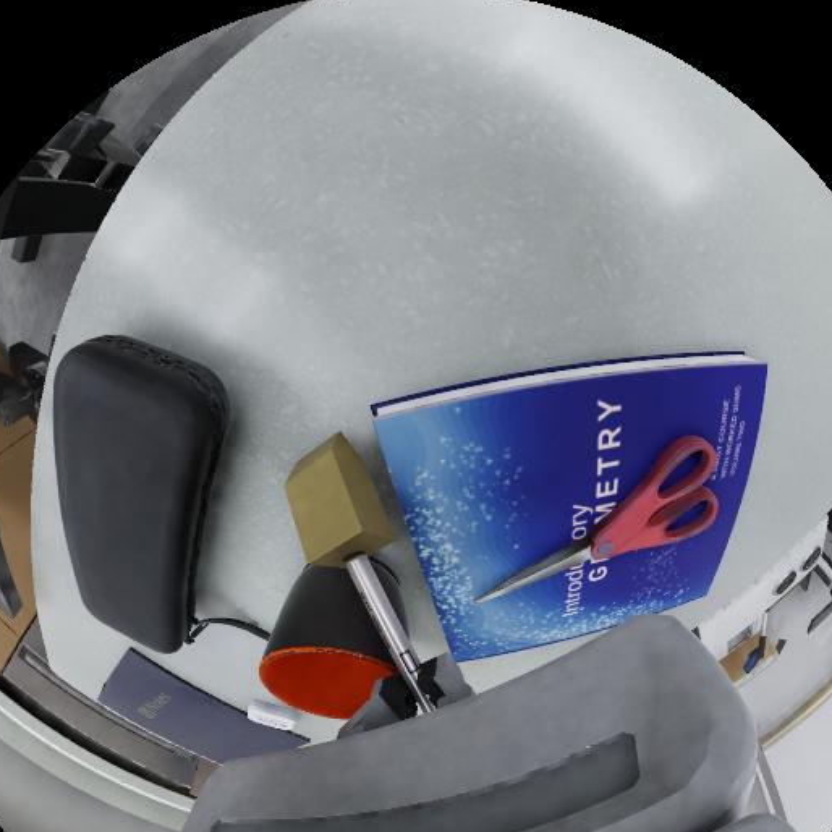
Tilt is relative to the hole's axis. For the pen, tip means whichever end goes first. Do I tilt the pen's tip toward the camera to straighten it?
No.
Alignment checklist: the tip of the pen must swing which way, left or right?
right
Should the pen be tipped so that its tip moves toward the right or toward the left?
Its tip should move toward the right.
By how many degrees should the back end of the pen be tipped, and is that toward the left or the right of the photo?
5°, toward the left.
